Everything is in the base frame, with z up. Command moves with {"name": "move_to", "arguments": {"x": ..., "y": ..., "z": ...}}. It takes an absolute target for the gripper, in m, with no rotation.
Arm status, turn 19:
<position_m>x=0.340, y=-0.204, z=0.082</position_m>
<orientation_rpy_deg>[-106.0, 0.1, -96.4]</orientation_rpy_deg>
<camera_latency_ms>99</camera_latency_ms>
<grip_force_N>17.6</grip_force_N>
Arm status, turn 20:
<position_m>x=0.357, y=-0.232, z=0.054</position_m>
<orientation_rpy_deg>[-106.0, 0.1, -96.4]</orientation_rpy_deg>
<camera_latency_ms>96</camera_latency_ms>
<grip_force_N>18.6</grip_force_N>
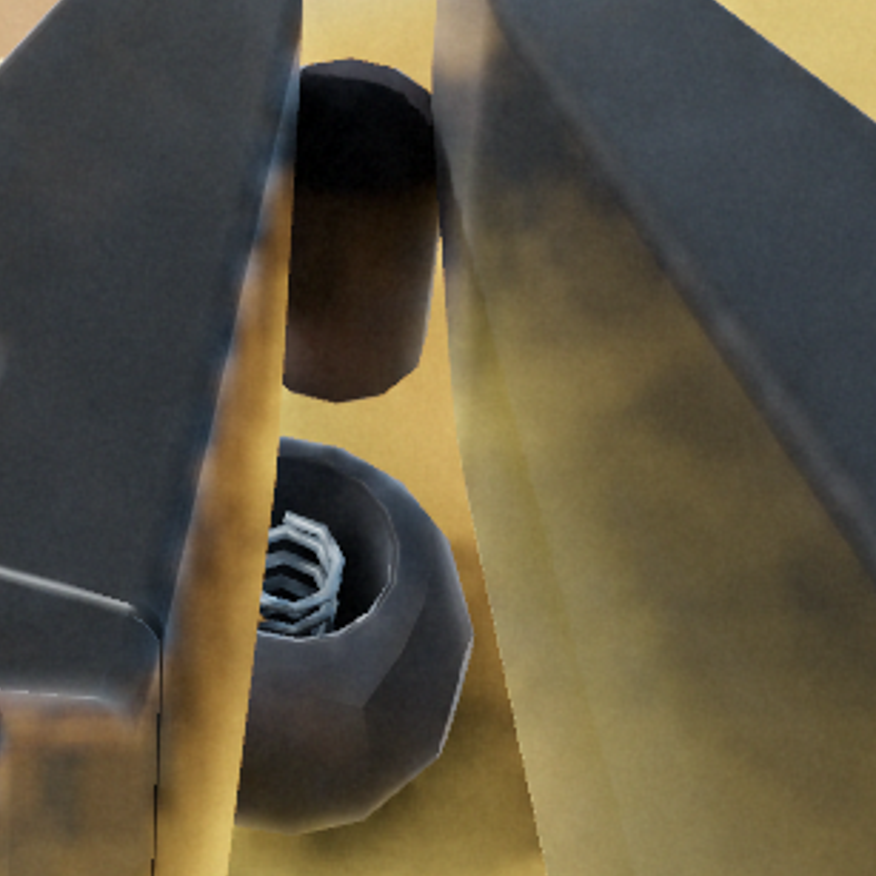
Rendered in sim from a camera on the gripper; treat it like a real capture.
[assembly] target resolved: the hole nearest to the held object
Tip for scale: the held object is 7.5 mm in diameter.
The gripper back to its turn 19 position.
{"name": "move_to", "arguments": {"x": 0.340, "y": -0.204, "z": 0.082}}
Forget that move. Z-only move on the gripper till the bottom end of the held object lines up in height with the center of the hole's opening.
{"name": "move_to", "arguments": {"x": 0.357, "y": -0.232, "z": 0.034}}
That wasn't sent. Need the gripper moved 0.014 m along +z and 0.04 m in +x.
{"name": "move_to", "arguments": {"x": 0.397, "y": -0.232, "z": 0.068}}
